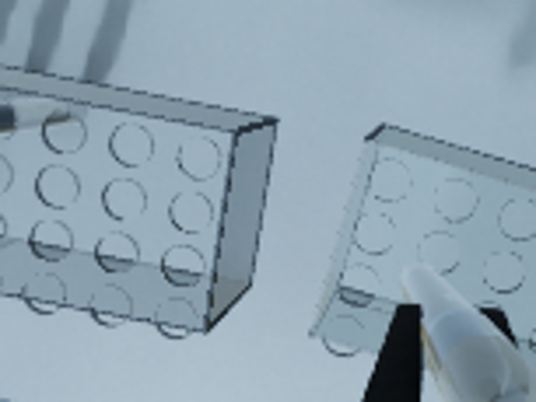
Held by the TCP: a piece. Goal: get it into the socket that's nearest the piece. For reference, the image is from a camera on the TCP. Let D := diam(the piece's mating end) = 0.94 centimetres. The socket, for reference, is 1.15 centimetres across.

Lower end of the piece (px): [418, 280]
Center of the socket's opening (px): [439, 253]
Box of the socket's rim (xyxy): [418, 232, 460, 273]
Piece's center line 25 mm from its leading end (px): [426, 292]
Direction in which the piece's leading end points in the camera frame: [-0.10, 0.05, 0.99]
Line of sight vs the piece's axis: 7 deg
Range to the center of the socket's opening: 21.1 cm
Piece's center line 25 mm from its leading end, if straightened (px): [410, 312]
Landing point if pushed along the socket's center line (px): [423, 261]
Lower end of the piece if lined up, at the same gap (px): [435, 272]

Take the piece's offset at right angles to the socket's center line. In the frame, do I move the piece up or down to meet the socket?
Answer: up

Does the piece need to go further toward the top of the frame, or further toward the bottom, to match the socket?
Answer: Further toward the top

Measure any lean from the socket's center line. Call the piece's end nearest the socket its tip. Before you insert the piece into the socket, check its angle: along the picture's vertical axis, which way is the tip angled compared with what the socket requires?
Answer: Down

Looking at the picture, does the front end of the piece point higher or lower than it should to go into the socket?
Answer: lower

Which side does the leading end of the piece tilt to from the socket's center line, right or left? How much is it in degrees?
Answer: Left, 8 deg

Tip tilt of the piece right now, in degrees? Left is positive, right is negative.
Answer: +8°
